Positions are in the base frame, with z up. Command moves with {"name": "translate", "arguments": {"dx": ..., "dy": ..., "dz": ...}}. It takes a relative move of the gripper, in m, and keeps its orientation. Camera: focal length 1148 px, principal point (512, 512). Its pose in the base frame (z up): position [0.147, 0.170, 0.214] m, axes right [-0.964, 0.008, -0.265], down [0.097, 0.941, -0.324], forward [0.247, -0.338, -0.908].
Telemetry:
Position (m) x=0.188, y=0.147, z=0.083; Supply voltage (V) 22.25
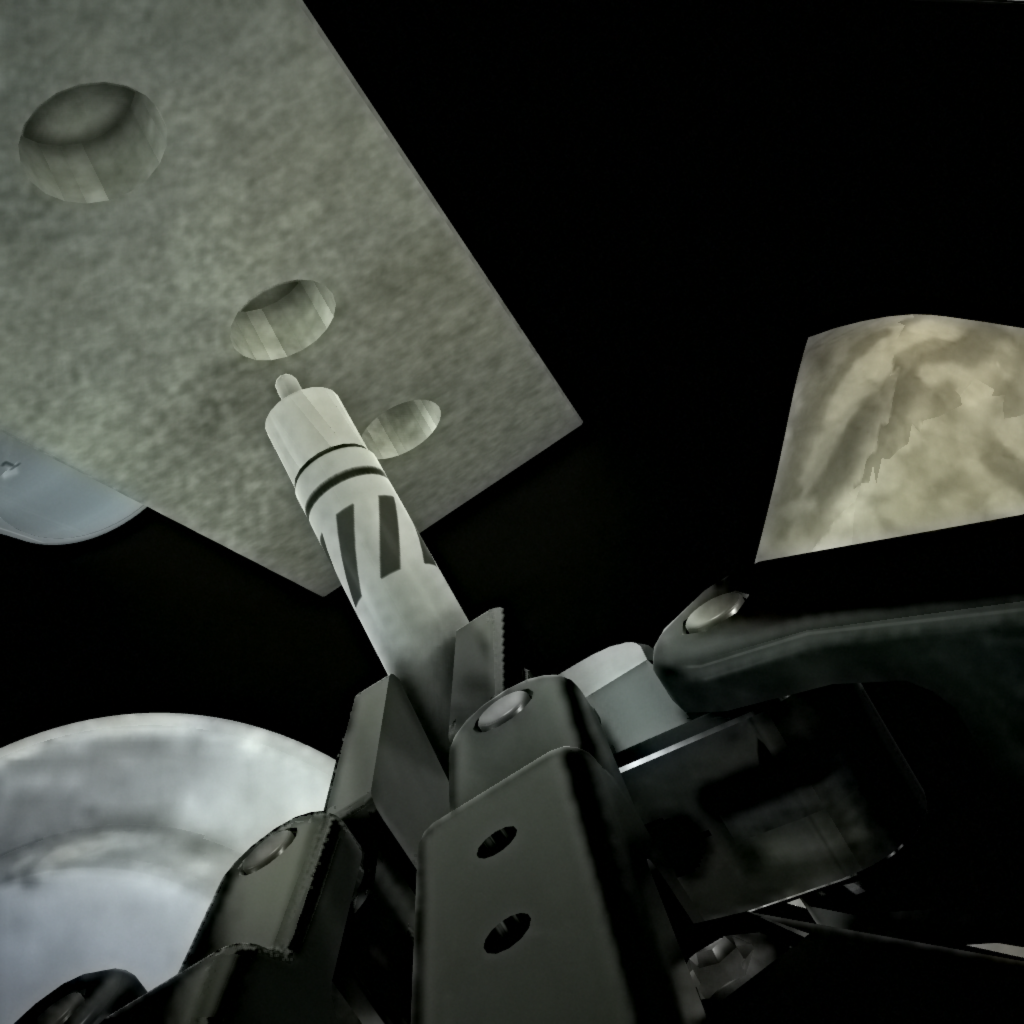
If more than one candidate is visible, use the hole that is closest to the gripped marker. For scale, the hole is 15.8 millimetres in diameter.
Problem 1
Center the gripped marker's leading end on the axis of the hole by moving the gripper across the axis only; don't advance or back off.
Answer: {"name": "translate", "arguments": {"dx": -0.004, "dy": -0.002, "dz": 0.001}}

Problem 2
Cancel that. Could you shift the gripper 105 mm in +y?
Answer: {"name": "translate", "arguments": {"dx": 0.000, "dy": 0.105, "dz": 0.000}}

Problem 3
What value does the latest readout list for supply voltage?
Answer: 22.25 V
